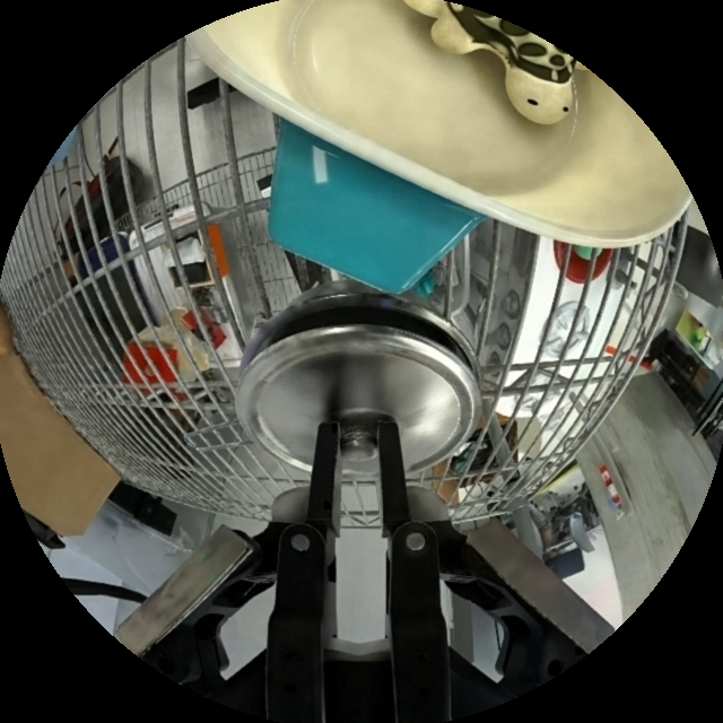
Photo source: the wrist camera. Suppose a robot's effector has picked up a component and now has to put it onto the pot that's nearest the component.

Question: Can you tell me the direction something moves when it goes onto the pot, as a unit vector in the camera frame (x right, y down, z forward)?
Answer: [0.02, -0.62, 0.78]

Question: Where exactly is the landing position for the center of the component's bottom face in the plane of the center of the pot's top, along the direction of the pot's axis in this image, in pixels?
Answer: (358, 420)

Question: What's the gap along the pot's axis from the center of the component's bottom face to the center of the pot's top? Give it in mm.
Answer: 5.1 mm

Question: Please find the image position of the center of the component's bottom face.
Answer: (358, 430)

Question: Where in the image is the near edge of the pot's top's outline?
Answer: (364, 292)

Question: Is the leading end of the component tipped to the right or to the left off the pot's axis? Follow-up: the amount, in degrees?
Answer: left, 1 deg

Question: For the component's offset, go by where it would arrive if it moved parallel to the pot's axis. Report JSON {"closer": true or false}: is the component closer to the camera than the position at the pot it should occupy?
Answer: {"closer": false}

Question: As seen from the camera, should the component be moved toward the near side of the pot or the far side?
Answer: near

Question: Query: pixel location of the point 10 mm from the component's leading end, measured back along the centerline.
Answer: (358, 451)

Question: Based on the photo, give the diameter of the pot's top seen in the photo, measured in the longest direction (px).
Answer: 245 px

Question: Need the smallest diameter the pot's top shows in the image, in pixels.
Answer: 172 px

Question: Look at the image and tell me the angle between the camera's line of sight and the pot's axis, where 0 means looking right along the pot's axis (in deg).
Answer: 50 deg

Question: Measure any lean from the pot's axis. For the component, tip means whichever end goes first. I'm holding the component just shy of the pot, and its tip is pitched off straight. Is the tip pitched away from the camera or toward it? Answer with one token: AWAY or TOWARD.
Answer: TOWARD

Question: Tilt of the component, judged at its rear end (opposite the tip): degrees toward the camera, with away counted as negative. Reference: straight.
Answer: -2°

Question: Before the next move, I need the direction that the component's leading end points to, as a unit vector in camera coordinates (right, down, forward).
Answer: [0.00, -0.65, 0.76]

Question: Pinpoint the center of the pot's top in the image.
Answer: (360, 411)

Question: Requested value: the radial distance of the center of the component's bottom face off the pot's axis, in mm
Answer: 5.7 mm
